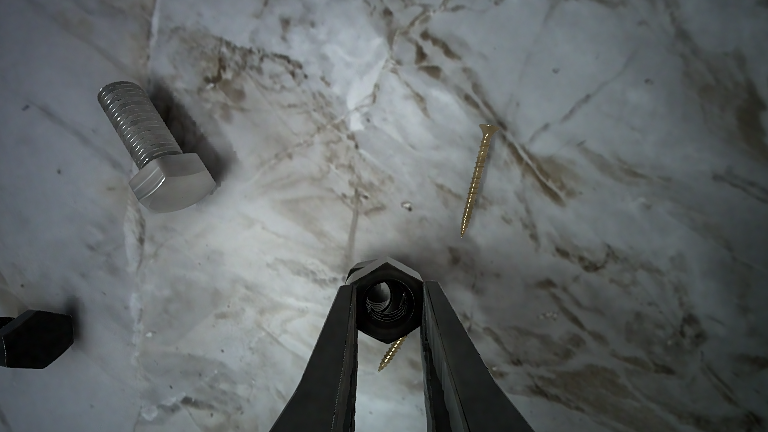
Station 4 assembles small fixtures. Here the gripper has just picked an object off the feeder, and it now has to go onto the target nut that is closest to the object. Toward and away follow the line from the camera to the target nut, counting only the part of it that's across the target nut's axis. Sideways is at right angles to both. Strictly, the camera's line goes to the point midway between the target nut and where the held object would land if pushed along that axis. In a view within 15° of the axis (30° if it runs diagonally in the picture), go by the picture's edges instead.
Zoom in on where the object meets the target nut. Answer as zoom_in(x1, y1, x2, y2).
zoom_in(320, 180, 490, 350)
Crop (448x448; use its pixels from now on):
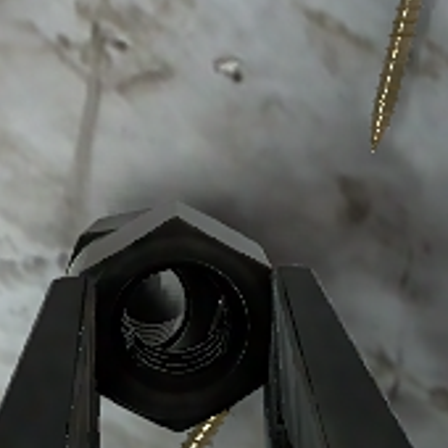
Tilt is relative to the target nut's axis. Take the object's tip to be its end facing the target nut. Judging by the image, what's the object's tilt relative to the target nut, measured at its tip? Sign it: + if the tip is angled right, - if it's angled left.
-9°
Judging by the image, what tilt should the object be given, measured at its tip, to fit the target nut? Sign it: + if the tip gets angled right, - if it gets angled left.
9°
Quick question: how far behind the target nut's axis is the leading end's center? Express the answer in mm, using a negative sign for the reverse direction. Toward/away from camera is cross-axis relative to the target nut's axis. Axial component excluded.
-7.2
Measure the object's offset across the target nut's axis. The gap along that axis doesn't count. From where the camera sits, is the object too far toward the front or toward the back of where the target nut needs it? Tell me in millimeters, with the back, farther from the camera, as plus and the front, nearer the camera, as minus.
-7.2 mm
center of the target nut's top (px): (135, 305)
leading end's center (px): (174, 295)
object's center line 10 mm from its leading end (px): (176, 323)
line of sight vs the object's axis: 17°
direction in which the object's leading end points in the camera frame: [-0.02, -0.08, 1.00]
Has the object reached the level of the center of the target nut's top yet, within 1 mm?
no
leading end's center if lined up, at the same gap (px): (120, 329)
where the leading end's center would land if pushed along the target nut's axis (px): (185, 273)
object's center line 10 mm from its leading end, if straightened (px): (160, 322)
